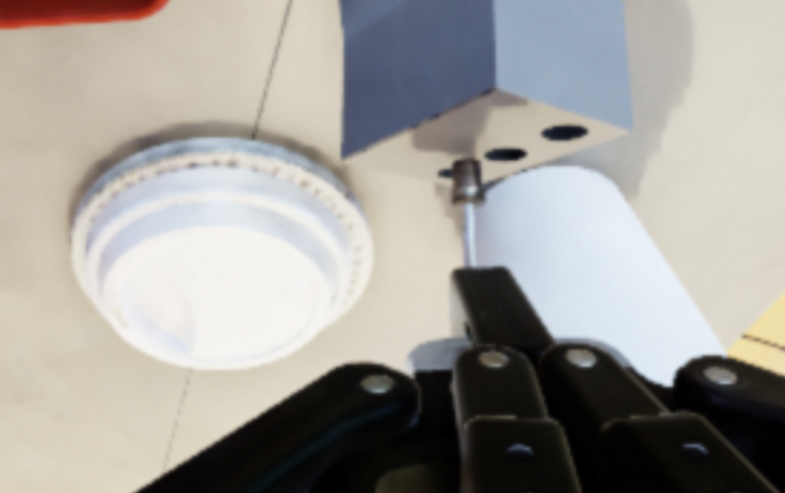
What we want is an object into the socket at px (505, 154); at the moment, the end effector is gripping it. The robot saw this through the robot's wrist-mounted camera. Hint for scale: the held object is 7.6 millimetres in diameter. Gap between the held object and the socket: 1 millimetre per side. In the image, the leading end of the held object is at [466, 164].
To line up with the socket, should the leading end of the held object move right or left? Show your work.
Leading end at [466, 164], socket at [505, 154]
Gap along the axis ≈ 3.1 mm
Pushed straight in, it lands at [466, 150]
Its miss has a component of 39.4 px left
Scale that way ≈ 4.56 px/mm
Offset = 39.4 / 4.56 = 8.6 mm
So: Right
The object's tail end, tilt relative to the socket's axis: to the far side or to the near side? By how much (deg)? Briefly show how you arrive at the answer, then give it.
If it were straight, the object would be seen about 72° from end-on
It's seen about 68° from end-on
Its tail end leans 72 - 68 = 4° to the near side, so its leading end points to the far side
So: 4° to the near side
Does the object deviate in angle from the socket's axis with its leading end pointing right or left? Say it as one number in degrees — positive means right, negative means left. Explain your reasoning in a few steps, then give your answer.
Leading end at [466, 164]
20 mm back along its center line: [471, 251]
If it were straight, that would be at [468, 252]
The difference has a component of 3.3 px right
At about 4.75 px/mm, that's 3.3 / 4.75 = 0.7 mm
Its tail end leans asin(0.7 / 20) = 2° that way, so its leading end points left
So: -2
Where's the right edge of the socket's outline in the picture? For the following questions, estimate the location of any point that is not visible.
[527, 154]
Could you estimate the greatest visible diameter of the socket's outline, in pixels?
44
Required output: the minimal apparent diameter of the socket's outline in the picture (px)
14
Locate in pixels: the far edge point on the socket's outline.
[505, 161]
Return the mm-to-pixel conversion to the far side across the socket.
1.4
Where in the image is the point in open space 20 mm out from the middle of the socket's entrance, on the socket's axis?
[508, 241]
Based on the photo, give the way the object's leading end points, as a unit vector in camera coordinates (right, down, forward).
[0.00, -0.94, 0.34]
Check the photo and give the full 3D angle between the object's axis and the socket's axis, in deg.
4
